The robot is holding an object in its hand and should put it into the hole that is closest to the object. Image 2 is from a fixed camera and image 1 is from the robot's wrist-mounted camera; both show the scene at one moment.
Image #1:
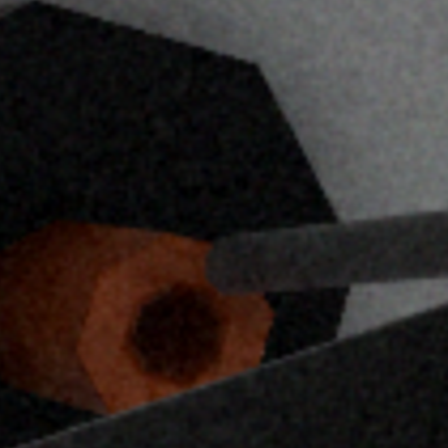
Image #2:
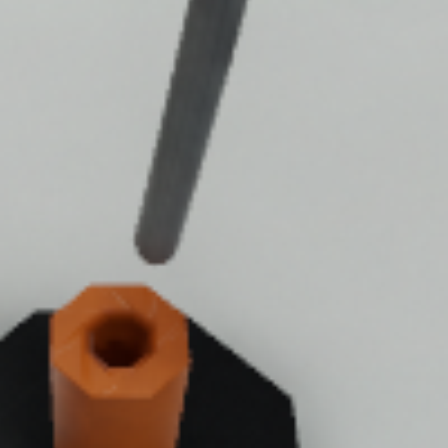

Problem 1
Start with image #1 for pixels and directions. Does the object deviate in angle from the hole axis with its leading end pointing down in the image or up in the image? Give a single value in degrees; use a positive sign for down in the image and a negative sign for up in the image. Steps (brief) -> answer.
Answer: Leading end at [225, 266]
30 mm back along its center line: [361, 252]
If it were straight, that would be at [334, 281]
The difference has a component of 33.3 px up in the image
At about 10.73 px/mm, that's 33.3 / 10.73 = 3.1 mm
Its back end leans asin(3.1 / 30) = 6° that way, so its leading end points down in the image
Final answer: 6
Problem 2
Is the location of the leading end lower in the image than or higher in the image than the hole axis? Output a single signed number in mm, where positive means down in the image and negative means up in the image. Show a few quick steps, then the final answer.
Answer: Leading end at [225, 266], hole at [177, 332]
Gap along the axis ≈ 11.8 mm
Pushed straight in, it lands at [187, 260]
Its miss has a component of 72.5 px up in the image
Scale that way ≈ 9.51 px/mm
Offset = 72.5 / 9.51 = 7.6 mm
Final answer: -7.6
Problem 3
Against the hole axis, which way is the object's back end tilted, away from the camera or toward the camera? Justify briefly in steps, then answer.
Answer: If it were straight, the object would be seen about 20° from end-on
It's seen about 24° from end-on
Its back end leans 24 - 20 = 4° away from the camera, so its leading end points toward the camera
Final answer: away
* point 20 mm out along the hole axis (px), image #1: [242, 346]
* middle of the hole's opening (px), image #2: [119, 338]
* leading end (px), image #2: [153, 253]
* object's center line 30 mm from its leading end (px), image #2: [195, 90]
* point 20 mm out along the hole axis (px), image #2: [124, 252]
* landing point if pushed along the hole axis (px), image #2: [148, 303]
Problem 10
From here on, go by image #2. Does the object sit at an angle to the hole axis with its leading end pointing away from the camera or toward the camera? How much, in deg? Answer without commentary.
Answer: toward, 3 degrees
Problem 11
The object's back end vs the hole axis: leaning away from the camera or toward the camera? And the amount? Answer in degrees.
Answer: away, 3 degrees
